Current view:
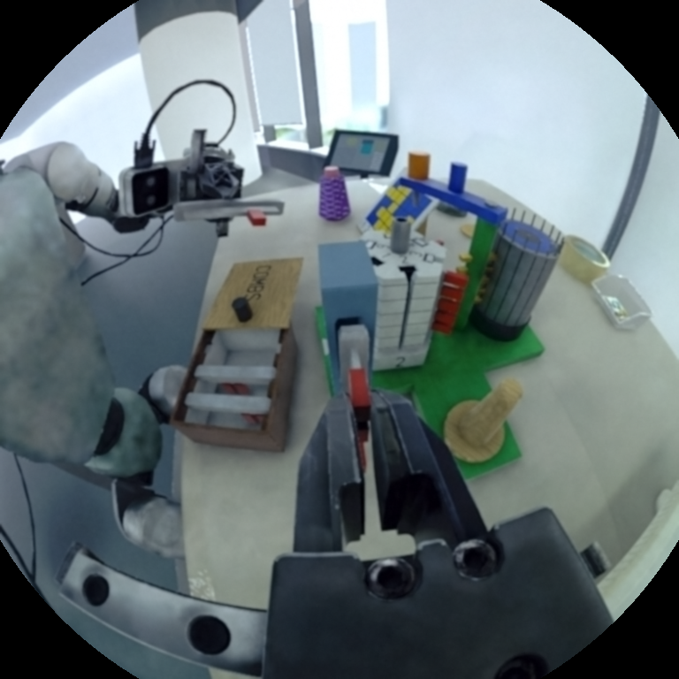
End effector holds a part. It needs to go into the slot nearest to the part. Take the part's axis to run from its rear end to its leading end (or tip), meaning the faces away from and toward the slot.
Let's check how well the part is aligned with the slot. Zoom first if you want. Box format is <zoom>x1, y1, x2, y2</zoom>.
<zoom>250, 230, 520, 500</zoom>
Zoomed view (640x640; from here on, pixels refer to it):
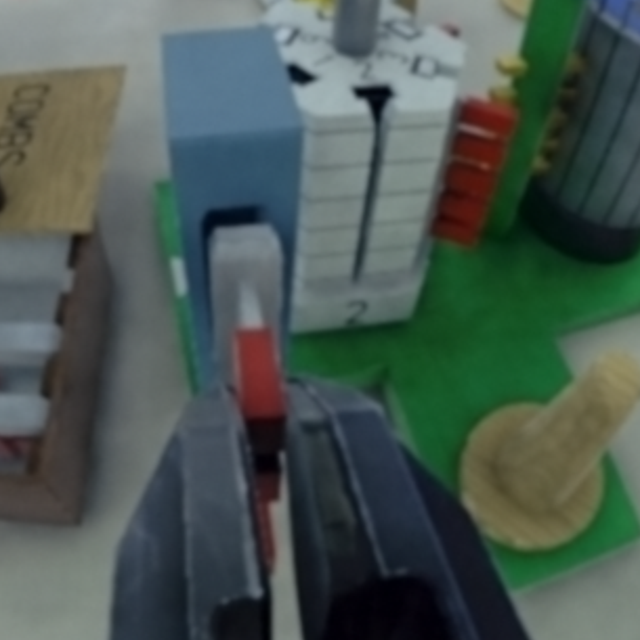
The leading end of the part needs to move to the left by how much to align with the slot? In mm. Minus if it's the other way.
0
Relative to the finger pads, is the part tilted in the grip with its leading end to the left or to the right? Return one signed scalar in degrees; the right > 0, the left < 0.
0
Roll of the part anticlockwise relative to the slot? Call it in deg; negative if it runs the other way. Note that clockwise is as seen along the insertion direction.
-1
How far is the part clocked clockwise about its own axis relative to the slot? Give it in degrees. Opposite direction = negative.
+1
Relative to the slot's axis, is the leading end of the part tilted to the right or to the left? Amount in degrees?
0°
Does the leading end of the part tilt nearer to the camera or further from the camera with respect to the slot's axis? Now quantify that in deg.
14° further
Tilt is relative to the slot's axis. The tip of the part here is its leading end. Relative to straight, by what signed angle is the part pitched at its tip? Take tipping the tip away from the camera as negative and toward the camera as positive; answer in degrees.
-14°
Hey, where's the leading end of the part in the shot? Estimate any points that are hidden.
(244, 384)
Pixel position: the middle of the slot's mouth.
(240, 339)
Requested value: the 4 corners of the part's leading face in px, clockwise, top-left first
(207, 224), (276, 220), (268, 488), (222, 492)
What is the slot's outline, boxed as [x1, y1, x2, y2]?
[199, 203, 273, 423]
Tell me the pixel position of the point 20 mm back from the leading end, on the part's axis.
(253, 459)
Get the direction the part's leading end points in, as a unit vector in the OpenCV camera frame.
[-0.05, -0.58, 0.81]
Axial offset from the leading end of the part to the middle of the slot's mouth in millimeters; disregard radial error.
11 mm
